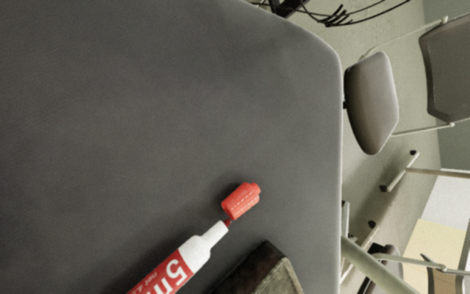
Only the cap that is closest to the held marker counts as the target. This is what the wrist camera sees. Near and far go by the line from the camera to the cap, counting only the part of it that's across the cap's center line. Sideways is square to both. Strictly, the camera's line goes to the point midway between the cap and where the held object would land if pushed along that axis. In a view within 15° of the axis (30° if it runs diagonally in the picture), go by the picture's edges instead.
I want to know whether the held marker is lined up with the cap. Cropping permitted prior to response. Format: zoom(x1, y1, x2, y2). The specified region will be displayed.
zoom(160, 190, 260, 290)
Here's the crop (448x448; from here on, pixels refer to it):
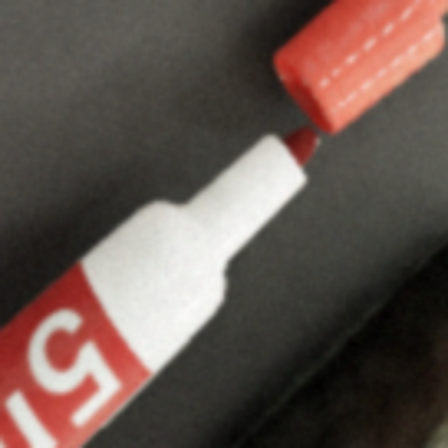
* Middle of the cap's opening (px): (302, 95)
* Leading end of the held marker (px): (313, 132)
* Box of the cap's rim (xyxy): [276, 59, 329, 130]
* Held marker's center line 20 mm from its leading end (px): (208, 230)
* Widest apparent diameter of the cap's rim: 86 px
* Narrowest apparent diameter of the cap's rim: 18 px
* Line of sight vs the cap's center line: 78°
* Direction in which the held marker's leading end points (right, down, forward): [0.74, -0.53, 0.40]
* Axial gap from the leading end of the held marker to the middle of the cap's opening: 2.9 mm
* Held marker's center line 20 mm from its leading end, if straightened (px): (206, 227)
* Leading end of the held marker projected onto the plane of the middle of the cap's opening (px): (327, 120)

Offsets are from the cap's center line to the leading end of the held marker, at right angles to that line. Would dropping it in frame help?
No

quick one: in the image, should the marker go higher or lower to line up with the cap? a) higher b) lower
a

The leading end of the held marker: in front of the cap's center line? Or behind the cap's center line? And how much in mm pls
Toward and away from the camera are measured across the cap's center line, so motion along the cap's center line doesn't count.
Can't tell exactly from this view: probably between 9.0 mm in front and 2.0 mm behind. I'd look again from closer, or from another side.
